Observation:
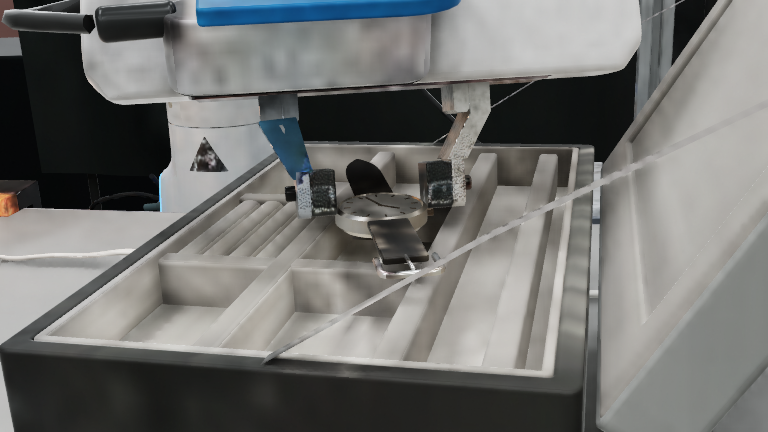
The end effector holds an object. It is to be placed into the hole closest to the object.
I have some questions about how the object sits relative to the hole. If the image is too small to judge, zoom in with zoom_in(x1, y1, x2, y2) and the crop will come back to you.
zoom_in(190, 50, 490, 350)
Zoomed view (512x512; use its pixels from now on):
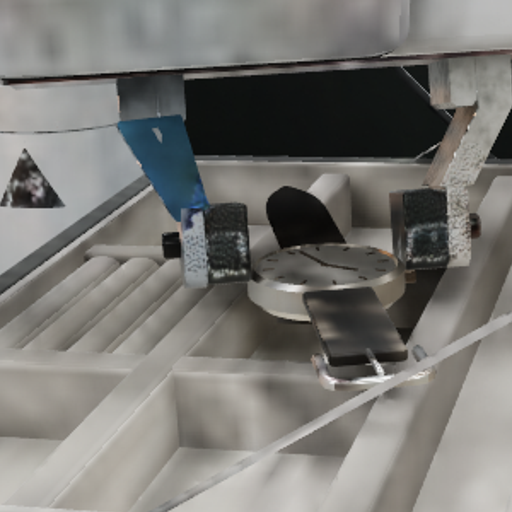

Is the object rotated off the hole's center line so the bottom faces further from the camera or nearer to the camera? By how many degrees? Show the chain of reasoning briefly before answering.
Bottom at (326, 298)
10 mm back along its center line: (325, 255)
If it were straight, that would be at (324, 255)
The difference has a component of 0.0 px nearer to the camera
At about 1.32 px/mm, that's 0.0 / 1.32 = 0.0 mm
Its upper end leans asin(0.0 / 10) = 0° that way
So: 0 degrees

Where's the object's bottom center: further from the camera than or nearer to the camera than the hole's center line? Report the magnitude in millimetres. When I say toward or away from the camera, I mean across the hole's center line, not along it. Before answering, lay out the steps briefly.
Bottom at (326, 298), hole at (327, 305)
Gap along the axis ≈ 2.9 mm
Pushed straight in, it lands at (327, 310)
Its miss has a component of 5.2 px nearer to the camera
Scale that way ≈ 1.44 px/mm
Offset = 5.2 / 1.44 = 3.6 mm
So: nearer, 3.6 mm
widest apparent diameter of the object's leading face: 152 px
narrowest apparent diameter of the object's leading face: 48 px
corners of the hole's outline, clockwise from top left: (272, 258), (449, 263), (394, 364), (184, 355)
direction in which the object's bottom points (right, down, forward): [0.03, 0.95, 0.31]
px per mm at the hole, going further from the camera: 1.4
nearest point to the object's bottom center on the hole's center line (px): (326, 293)
